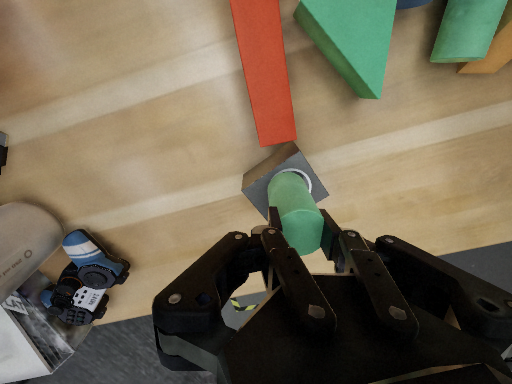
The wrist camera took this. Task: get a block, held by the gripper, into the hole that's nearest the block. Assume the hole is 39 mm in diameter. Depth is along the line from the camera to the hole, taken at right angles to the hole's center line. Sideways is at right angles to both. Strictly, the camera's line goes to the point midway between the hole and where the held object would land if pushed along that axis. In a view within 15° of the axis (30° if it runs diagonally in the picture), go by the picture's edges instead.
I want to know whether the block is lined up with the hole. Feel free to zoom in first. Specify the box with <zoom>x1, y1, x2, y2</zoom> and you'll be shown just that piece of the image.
<zoom>250, 160, 350, 260</zoom>
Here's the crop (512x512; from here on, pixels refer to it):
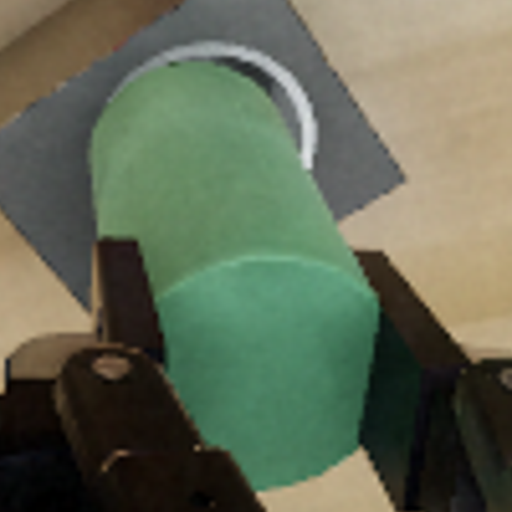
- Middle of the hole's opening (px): (204, 147)
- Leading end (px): (187, 151)
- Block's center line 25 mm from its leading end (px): (204, 211)
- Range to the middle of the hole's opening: 22.4 cm
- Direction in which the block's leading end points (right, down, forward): [0.00, -0.43, 0.90]
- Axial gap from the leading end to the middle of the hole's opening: 3 mm
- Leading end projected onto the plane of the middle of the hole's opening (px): (184, 144)

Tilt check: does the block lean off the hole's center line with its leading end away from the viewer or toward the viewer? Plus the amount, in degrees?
0°

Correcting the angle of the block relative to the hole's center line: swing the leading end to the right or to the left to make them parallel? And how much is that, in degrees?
0°

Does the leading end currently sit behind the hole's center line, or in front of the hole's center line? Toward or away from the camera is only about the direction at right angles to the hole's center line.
In front

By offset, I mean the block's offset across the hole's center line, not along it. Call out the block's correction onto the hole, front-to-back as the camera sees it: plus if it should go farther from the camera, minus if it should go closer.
+2 mm
